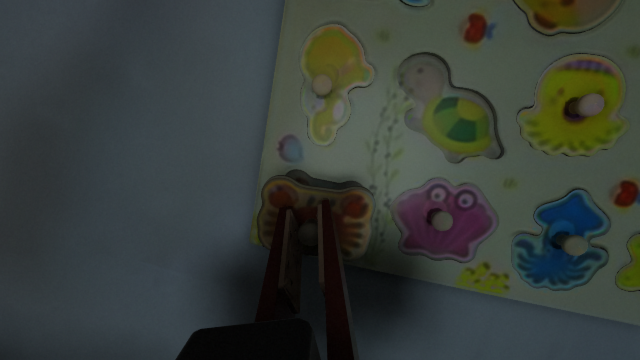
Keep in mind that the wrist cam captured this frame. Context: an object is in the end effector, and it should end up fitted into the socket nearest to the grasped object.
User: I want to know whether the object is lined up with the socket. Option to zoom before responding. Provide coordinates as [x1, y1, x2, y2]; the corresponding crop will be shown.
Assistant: [220, 150, 420, 350]
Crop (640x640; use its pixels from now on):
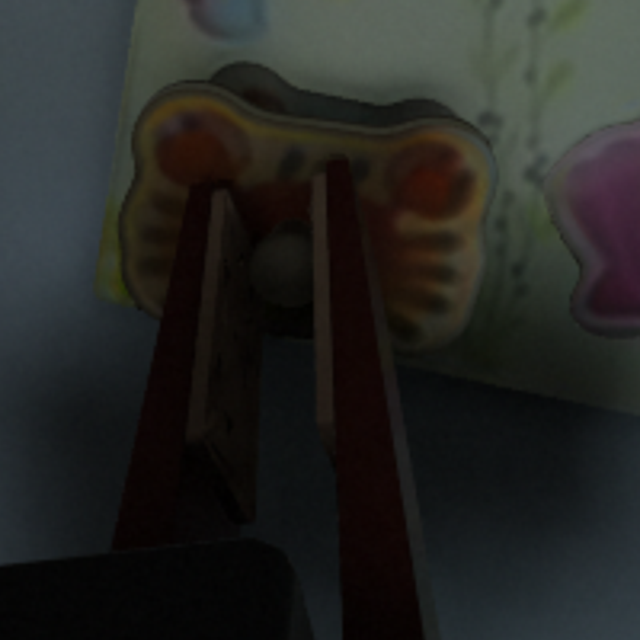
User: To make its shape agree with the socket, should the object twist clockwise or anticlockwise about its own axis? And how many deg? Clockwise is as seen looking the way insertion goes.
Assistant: Clockwise, 3 degrees
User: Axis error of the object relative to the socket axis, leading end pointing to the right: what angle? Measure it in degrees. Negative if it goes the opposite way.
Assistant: -3
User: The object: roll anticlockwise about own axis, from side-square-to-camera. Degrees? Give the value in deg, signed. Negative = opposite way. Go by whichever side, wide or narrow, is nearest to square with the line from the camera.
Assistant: -3
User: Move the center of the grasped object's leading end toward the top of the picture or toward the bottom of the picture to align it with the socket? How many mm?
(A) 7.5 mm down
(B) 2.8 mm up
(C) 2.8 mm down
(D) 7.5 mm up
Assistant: C
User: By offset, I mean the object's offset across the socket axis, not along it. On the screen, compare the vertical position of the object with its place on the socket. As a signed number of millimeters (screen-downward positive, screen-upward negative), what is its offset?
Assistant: -2.8 mm
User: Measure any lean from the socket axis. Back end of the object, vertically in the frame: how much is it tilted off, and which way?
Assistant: 16°, down
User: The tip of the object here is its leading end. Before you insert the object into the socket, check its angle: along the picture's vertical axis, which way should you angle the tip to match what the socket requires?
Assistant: Down
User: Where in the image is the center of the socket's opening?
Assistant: (320, 185)
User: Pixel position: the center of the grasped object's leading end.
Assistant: (306, 218)
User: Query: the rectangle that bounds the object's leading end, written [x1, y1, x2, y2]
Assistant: [123, 80, 492, 341]
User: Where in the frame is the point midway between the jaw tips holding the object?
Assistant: (286, 228)
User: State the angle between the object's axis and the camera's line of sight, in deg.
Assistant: 32 degrees
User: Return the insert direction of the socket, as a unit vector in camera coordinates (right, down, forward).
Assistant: [0.10, -0.13, 0.99]
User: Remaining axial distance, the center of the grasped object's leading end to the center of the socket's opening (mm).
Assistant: Unclear from nearly end-on: about 23 to 41 mm. A side view would help.
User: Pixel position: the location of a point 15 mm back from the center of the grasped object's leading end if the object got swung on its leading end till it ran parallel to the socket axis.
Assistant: (294, 247)
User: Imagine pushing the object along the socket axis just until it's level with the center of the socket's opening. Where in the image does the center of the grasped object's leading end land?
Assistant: (325, 171)
